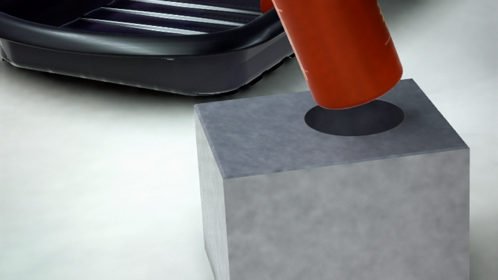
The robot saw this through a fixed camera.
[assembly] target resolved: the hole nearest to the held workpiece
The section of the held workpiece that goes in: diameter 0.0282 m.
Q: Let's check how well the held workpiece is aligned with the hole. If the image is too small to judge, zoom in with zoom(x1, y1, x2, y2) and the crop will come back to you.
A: zoom(280, 0, 470, 190)
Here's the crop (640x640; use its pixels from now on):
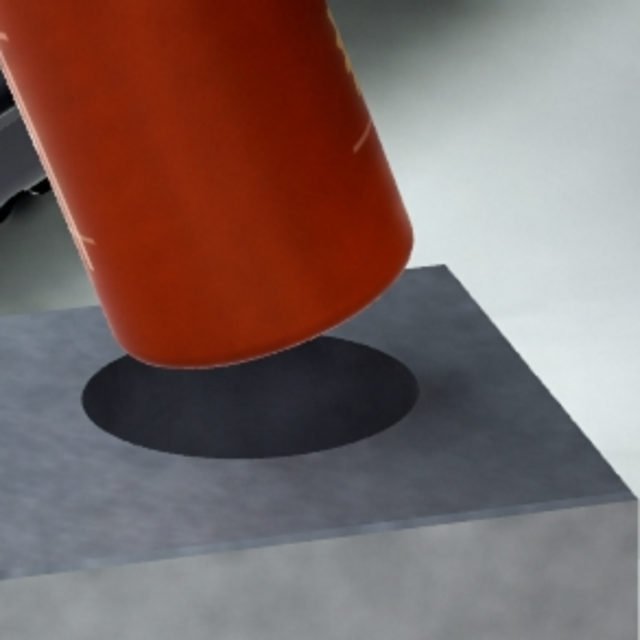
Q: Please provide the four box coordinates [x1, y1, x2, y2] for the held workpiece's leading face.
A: [126, 220, 418, 381]
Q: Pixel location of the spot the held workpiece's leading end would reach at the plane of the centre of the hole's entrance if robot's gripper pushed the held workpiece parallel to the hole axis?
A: (274, 395)
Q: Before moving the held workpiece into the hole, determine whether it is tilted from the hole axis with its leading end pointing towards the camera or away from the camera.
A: away
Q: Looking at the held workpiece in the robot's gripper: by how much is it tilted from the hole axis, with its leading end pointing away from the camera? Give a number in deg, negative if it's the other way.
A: 3
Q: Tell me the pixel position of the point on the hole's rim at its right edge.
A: (419, 387)
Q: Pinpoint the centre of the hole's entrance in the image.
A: (249, 392)
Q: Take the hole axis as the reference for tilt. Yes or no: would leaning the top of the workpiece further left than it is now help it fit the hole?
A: no
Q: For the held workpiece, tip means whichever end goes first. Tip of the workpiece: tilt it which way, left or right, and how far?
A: 18° to the left
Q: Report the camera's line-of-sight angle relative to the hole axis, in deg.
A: 68°
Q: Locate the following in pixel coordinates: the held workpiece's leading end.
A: (272, 299)
